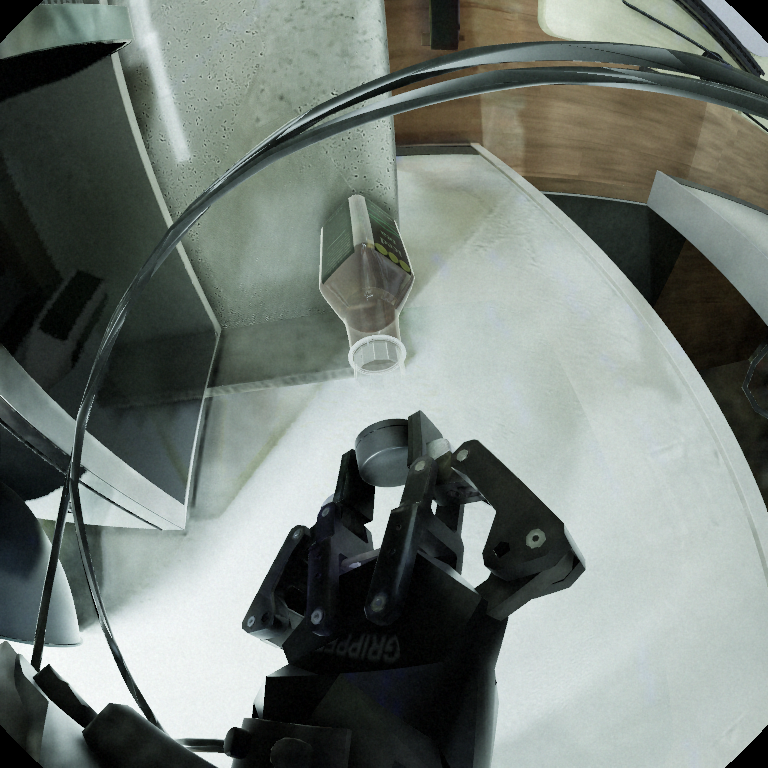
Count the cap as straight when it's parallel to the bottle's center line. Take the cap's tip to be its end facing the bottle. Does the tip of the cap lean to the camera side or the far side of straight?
It leans to the far side, by 6°.
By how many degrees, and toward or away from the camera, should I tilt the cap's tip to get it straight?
6 degrees, toward the camera.
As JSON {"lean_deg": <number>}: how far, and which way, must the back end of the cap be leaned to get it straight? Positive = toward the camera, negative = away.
{"lean_deg": -6}
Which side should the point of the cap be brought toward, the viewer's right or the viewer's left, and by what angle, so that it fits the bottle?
The viewer's right, 4°
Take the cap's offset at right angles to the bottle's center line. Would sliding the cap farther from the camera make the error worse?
No
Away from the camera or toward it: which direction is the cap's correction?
Away from the camera.
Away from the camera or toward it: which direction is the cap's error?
Toward the camera.
